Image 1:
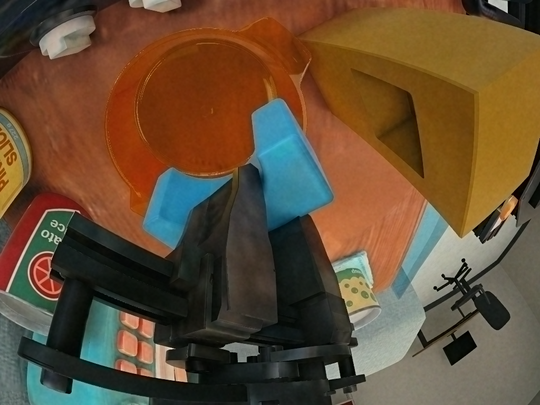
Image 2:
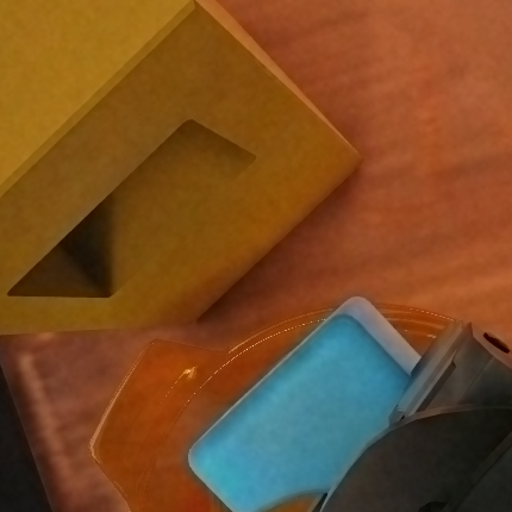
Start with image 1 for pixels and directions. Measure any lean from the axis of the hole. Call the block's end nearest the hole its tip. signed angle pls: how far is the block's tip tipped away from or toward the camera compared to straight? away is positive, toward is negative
-6°
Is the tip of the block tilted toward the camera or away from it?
toward
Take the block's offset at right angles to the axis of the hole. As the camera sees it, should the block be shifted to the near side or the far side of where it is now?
the near side
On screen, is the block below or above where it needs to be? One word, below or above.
above
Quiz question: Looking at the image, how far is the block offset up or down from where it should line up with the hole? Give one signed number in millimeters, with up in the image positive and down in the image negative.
+7 mm
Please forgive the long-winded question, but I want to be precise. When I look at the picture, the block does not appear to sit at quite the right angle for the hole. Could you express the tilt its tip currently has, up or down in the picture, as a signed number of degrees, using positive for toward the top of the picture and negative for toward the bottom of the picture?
-5°
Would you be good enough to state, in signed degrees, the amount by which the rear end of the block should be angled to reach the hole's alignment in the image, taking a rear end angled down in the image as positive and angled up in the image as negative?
+5°
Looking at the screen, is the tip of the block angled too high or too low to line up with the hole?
Too low
